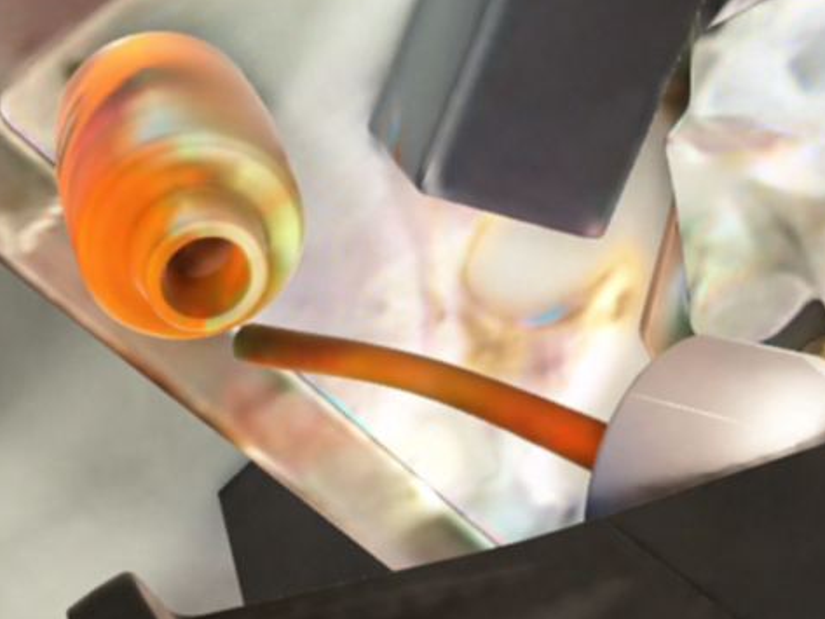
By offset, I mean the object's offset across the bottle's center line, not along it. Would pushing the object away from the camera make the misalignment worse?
Yes
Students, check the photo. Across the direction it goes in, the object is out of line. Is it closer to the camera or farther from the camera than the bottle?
Farther
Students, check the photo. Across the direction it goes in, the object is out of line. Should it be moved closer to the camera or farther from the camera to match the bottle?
Closer
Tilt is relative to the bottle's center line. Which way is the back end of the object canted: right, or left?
It's canted right.
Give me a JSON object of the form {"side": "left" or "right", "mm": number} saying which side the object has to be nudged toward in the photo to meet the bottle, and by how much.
{"side": "left", "mm": 2.8}
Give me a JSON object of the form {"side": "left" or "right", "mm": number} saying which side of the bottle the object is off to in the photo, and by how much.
{"side": "right", "mm": 2.8}
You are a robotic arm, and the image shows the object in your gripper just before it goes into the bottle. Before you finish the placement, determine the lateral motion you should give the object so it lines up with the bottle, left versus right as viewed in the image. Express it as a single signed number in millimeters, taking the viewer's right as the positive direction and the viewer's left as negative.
-2.8 mm
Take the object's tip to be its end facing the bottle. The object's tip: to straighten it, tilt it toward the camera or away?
Toward, by 3°.
